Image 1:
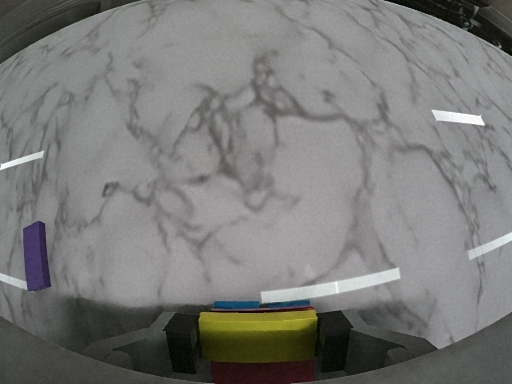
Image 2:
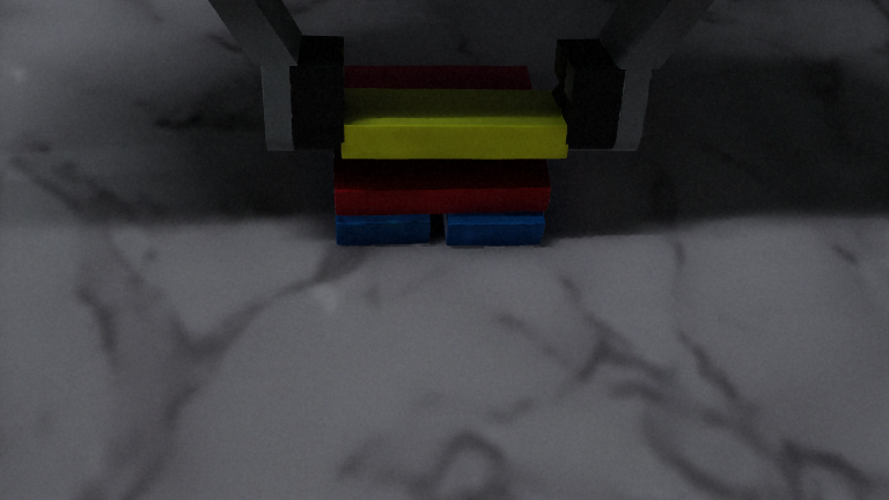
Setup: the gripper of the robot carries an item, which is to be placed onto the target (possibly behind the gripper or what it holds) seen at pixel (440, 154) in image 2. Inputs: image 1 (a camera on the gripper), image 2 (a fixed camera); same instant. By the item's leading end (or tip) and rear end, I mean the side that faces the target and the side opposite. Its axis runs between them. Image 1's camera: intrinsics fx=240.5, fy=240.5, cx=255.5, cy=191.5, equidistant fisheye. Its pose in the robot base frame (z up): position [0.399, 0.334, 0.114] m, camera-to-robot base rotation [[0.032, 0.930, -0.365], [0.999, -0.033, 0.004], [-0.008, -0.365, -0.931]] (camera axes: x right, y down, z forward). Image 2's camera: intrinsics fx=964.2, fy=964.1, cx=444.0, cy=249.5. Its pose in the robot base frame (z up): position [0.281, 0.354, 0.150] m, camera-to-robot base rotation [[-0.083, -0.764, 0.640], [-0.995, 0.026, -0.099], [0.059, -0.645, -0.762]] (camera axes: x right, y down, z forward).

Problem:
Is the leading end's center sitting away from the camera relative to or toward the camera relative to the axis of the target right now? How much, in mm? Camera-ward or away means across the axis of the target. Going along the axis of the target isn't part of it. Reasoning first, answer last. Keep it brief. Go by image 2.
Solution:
Image 2: leading end at x=450, y=138, target at x=440, y=154
Image 1: leading end at x=258, y=333, target at x=262, y=332
Let g be the gap along the axis, d the offset away from image 2's camera, and s the offset to the right in image 2
s ≈ 1.8 mm
In image 2 it looks 3.3 mm out along the axis: 0.72 g + 0.69 d = 3.3
In image 1 it looks 0.4 mm out along the axis: 0.21 g + 0.96 d - 0.19 s = 0.4
Solving: g = 4.9 mm, d = -0.3 mm
So: 0.3 mm toward
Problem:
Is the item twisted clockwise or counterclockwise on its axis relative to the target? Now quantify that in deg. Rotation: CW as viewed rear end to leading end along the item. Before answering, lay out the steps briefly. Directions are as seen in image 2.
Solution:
Across its leading end, its midline runs from x=341, y=138 to x=558, y=139
Matched to the target, that would run from x=341, y=139 to x=557, y=138
So it's rolled about 1° clockwise
So: 1° clockwise
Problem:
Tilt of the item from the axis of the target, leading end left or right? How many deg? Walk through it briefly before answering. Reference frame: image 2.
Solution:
Leading end at x=450, y=138
10 mm back along its center line: x=453, y=91
If it were straight, that would be at x=454, y=100
The difference has a component of 1.8 px left
At about 5.23 px/mm, that's 1.8 / 5.23 = 0.3 mm
Its rear end leans asin(0.3 / 10) = 2° that way, so its leading end points right
So: 2° right
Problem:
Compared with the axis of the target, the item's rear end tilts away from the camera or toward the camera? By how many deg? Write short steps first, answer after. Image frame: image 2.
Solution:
If it were straight, the item would be seen about 47° from end-on
It's seen about 66° from end-on
Its rear end leans 66 - 47 = 19° away from the camera, so its leading end points toward the camera
So: 19° away
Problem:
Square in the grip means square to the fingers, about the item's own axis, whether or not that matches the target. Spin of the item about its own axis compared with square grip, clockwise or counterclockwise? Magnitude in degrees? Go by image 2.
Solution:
0°
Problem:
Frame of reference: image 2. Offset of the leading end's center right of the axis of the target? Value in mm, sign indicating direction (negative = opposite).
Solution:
+1.8
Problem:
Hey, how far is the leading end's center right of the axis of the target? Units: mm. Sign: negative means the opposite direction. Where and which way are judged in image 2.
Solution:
+1.8
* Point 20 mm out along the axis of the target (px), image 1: x=263, y=344
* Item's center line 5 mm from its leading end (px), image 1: x=258, y=340
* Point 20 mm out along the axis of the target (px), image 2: x=446, y=77
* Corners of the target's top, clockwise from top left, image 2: x=332, y=123, x=539, y=120, x=553, y=188, x=332, y=192
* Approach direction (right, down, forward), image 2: [-0.06, 0.65, 0.76]
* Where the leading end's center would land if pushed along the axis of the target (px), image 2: x=449, y=156
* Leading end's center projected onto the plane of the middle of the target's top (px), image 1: x=258, y=331
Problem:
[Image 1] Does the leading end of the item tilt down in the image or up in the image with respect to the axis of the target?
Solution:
Up
